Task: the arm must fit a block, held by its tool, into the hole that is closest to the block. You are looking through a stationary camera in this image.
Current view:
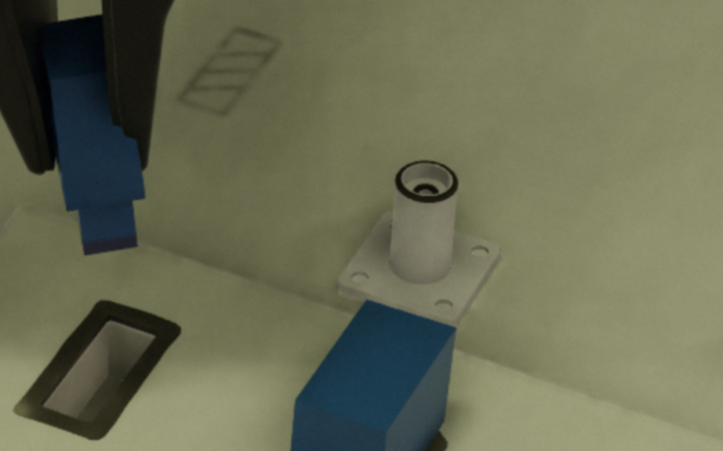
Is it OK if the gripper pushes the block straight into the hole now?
Not yet. Swing the block's upper end 5° right and 6° to the far side, pivoting on its bottom. Turn it 36° clockwise, as seen from its upper end. Then push it straight in.
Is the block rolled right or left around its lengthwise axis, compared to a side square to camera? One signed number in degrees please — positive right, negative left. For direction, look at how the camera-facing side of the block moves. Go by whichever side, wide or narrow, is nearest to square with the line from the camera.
4
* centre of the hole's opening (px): [99, 368]
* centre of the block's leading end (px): [99, 197]
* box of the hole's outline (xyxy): [38, 313, 160, 424]
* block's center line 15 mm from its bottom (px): [88, 111]
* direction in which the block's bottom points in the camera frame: [0.05, 0.66, 0.75]
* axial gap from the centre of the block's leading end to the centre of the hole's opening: 28.9 mm
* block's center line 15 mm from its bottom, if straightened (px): [99, 101]
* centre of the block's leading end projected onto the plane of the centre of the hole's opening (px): [99, 369]
